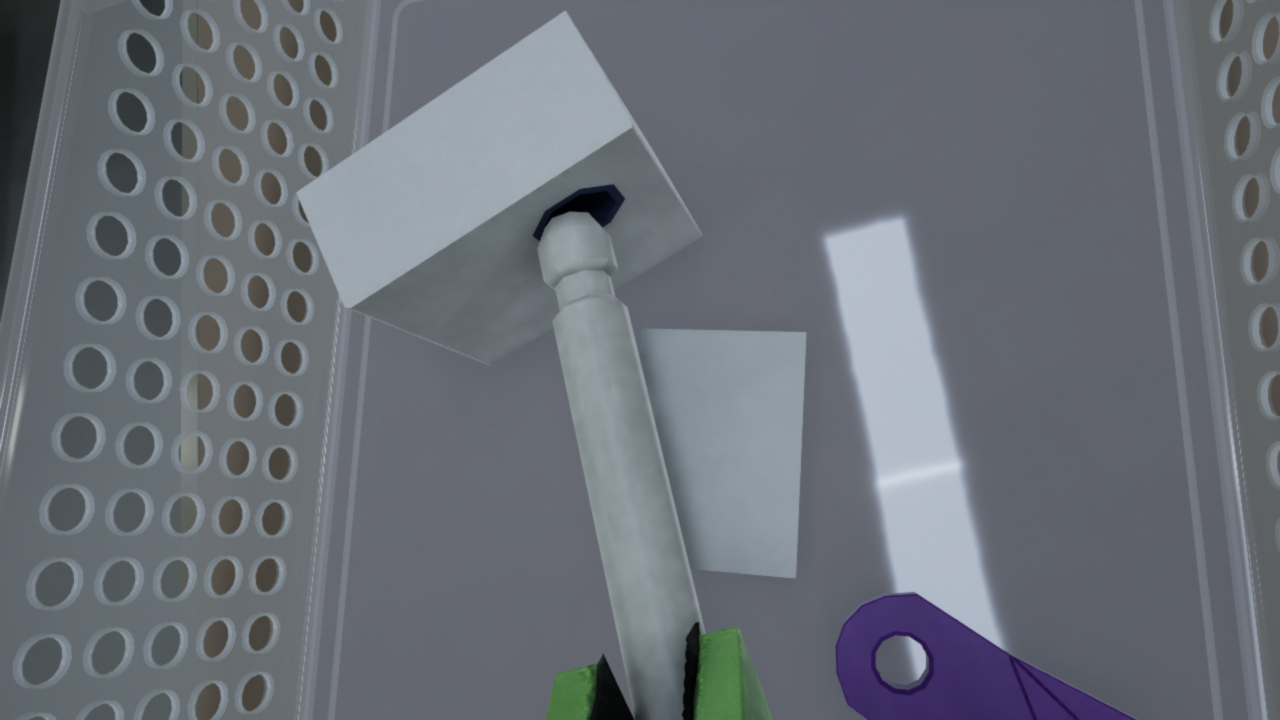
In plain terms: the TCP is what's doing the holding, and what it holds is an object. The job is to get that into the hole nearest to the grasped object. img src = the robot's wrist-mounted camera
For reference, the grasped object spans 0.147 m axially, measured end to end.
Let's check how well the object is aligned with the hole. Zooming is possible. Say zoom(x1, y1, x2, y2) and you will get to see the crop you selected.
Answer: zoom(400, 90, 760, 450)
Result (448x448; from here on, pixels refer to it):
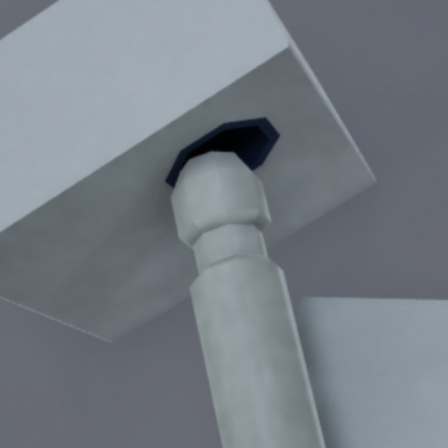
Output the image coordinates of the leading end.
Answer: [211, 165]
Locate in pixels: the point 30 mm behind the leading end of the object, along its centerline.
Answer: [255, 363]
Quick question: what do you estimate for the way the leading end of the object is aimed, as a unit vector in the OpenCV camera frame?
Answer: [-0.22, -0.92, 0.31]
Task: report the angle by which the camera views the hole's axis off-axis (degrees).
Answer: 63 degrees
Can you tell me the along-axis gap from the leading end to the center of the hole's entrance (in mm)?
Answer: 1.8 mm
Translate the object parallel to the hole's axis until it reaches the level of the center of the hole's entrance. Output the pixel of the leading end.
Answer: [205, 155]
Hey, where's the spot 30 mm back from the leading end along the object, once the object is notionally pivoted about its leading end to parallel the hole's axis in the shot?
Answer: [307, 345]
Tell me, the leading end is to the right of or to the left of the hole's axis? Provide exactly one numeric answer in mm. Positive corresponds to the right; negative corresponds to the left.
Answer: -2.0
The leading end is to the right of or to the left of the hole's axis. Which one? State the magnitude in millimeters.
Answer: Left, 2.0 mm
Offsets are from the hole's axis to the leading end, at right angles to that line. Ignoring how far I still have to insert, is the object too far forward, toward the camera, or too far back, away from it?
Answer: It's too far forward.
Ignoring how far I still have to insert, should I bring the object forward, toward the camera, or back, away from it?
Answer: I should bring it back.
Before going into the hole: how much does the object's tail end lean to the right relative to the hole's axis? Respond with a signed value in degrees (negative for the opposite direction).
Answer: -14
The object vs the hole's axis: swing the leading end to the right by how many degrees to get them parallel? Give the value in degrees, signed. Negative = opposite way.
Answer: -14
